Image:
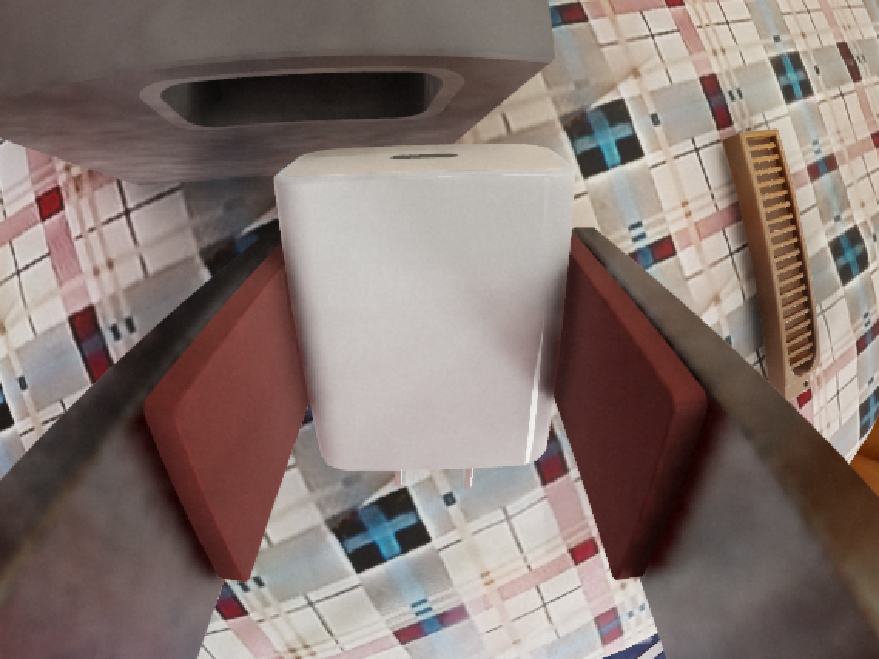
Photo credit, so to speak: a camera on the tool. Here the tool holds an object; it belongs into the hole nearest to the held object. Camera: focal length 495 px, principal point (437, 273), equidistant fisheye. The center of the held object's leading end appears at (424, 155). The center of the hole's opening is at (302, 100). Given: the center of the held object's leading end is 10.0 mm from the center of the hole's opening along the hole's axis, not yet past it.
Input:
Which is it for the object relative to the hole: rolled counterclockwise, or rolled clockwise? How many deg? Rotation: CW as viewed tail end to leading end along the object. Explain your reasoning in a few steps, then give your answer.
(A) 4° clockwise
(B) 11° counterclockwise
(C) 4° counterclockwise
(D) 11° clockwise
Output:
Across its leading end, its midline runs from (286, 163) to (562, 154)
Matched to the hole, that would run from (281, 168) to (553, 150)
So it's rolled about 11° counterclockwise
So: B

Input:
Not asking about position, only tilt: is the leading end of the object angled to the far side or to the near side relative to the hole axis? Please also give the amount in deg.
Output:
21° to the near side

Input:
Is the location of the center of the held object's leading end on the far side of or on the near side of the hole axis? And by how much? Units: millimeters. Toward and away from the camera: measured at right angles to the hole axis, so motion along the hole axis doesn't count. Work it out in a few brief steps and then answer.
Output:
Leading end at (424, 155), hole at (302, 100)
Gap along the axis ≈ 10.0 mm
Pushed straight in, it lands at (420, 84)
Its miss has a component of 11.9 px to the near side
Scale that way ≈ 2.19 px/mm
Offset = 11.9 / 2.19 = 5.4 mm
So: 5.4 mm to the near side

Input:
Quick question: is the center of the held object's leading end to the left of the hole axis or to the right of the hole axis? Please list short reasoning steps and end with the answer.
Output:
Leading end at (424, 155), hole at (302, 100)
Gap along the axis ≈ 10.0 mm
Pushed straight in, it lands at (420, 84)
Its miss has a component of 118.9 px right
Scale that way ≈ 7.17 px/mm
Offset = 118.9 / 7.17 = 16.6 mm
So: Right

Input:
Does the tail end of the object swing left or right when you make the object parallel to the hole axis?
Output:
Left

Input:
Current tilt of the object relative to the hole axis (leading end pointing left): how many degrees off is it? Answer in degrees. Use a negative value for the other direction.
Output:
2
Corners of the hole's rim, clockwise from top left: (148, 87), (452, 72), (420, 118), (194, 129)
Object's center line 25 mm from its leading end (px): (429, 322)
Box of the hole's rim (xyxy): [148, 72, 452, 129]
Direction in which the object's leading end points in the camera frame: [-0.02, -0.91, -0.40]
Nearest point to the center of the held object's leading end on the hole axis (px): (303, 168)
